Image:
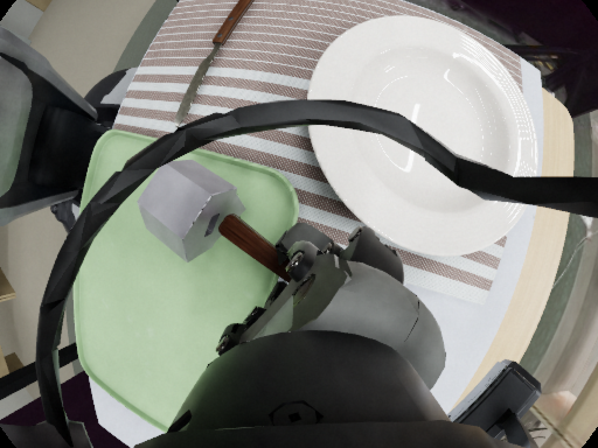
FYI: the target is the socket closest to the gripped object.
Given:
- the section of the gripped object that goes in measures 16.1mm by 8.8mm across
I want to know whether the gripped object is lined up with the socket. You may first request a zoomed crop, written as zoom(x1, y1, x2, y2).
zoom(180, 160, 300, 280)
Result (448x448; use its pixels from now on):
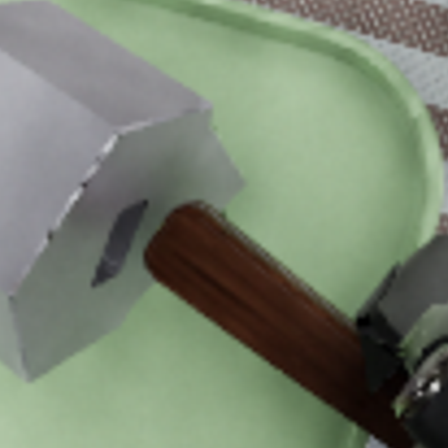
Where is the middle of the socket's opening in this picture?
(119, 244)
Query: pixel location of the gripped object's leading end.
(162, 226)
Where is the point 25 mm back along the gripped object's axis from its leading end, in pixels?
(269, 309)
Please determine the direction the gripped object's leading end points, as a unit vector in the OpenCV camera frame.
[-0.79, -0.61, -0.12]
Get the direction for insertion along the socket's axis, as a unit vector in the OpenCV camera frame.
[-0.84, -0.53, 0.08]
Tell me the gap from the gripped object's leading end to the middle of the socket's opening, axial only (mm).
3.4
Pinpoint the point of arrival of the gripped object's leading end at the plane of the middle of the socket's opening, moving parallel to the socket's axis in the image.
(148, 216)
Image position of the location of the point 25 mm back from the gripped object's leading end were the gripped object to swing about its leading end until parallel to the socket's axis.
(272, 300)
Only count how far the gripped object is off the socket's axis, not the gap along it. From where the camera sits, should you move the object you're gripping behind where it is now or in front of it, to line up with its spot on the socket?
In front
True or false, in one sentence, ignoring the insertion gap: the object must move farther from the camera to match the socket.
False, it must not move farther from the camera.
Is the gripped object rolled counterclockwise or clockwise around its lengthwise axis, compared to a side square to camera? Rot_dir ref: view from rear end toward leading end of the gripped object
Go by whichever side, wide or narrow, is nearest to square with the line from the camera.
counterclockwise
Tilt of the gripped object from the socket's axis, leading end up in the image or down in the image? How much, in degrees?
3° up
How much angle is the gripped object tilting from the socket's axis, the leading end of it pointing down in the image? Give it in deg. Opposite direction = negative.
-3
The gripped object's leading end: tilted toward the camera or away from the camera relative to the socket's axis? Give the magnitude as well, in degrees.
12° toward
